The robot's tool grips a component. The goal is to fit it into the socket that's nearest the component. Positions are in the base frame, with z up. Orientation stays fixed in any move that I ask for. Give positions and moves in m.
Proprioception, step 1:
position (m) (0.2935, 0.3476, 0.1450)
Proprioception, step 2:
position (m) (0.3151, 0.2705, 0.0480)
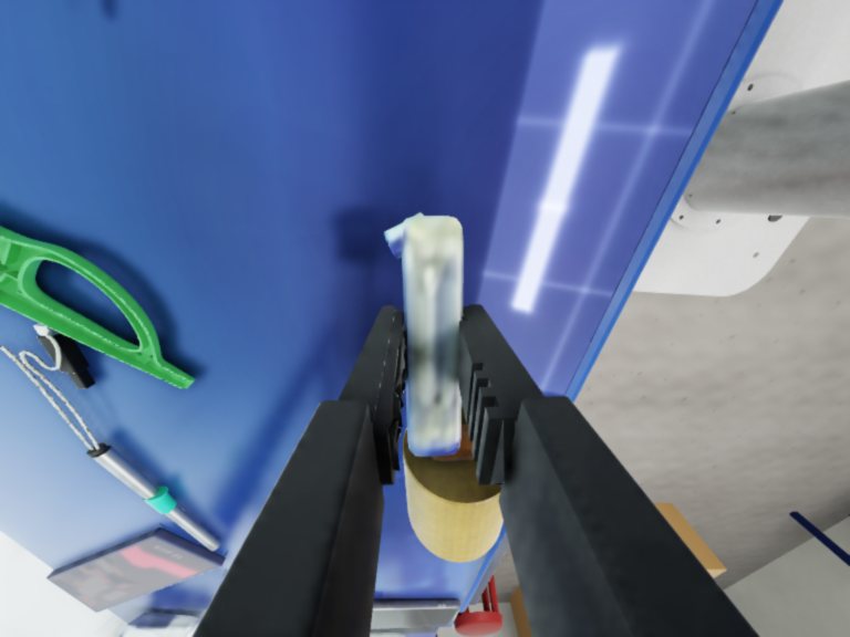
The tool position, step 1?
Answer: (0.2935, 0.3476, 0.1450)
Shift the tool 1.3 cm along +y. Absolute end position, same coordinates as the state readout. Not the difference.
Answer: (0.3151, 0.2835, 0.0480)
